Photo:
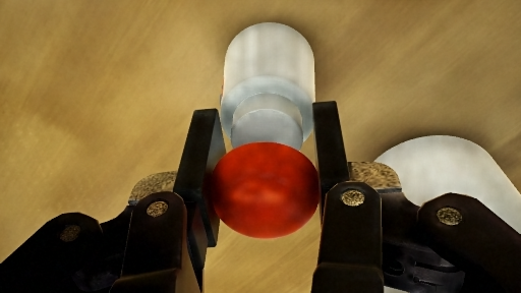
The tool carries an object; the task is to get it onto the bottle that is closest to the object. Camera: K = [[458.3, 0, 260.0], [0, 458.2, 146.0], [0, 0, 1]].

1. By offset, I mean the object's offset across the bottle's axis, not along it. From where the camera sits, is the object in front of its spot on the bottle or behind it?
behind
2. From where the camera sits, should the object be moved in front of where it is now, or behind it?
in front
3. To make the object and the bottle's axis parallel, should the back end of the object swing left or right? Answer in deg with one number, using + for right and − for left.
0.1
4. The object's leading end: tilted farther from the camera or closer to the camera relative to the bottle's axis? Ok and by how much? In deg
closer, 1.0°
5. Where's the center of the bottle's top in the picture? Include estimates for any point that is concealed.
(266, 140)
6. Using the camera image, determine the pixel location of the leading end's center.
(265, 183)
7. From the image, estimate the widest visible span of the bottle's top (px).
72 px
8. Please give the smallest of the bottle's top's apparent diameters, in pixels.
58 px
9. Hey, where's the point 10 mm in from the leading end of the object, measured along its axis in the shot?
(264, 209)
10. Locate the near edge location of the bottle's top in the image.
(267, 109)
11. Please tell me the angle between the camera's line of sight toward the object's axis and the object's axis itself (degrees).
42.8°
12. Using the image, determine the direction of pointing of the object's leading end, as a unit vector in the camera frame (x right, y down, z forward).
[0.04, -0.62, 0.79]
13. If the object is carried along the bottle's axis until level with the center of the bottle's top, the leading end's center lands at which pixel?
(266, 147)
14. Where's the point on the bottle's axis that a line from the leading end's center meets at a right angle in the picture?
(265, 176)
